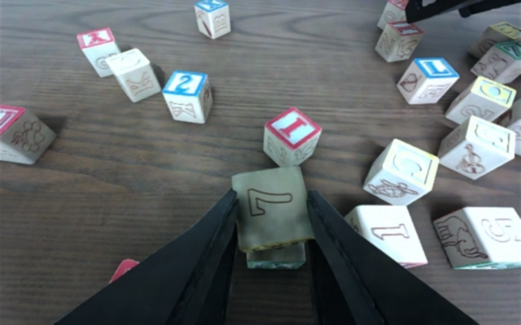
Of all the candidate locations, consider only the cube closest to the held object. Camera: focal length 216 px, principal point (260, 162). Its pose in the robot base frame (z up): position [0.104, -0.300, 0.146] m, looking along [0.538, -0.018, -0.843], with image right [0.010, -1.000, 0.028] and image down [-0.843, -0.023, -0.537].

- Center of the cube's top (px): (275, 230)
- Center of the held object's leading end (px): (270, 217)
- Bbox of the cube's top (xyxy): [247, 203, 306, 262]
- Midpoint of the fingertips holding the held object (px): (272, 198)
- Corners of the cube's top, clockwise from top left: (249, 203), (300, 204), (306, 262), (247, 261)
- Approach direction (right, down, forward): [-0.03, 0.54, 0.84]
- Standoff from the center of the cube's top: 4.1 mm
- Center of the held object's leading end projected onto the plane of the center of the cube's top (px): (269, 219)
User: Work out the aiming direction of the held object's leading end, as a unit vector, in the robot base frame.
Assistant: [0.14, -0.04, -0.99]
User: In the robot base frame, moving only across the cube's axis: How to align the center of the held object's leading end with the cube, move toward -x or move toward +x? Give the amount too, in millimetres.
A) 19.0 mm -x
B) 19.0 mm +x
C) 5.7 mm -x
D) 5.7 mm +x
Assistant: C
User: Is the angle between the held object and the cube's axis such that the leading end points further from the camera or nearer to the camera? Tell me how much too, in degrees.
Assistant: Further, 8°
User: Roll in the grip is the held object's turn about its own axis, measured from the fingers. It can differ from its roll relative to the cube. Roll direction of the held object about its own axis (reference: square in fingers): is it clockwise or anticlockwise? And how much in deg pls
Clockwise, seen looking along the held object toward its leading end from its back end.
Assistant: Anticlockwise, 11°
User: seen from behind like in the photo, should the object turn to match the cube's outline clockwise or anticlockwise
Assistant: clockwise
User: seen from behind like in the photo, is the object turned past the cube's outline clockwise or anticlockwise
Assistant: anticlockwise
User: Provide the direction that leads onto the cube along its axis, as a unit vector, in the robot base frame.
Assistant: [0.00, 0.00, -1.00]
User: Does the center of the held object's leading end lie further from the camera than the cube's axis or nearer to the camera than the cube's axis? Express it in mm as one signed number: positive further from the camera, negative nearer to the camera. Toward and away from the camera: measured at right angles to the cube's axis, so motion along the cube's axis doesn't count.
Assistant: 4.6
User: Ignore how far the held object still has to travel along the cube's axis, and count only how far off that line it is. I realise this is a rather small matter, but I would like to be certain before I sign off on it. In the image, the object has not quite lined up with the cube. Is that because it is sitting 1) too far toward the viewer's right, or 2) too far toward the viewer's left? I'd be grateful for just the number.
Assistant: 2
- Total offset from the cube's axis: 6.6 mm
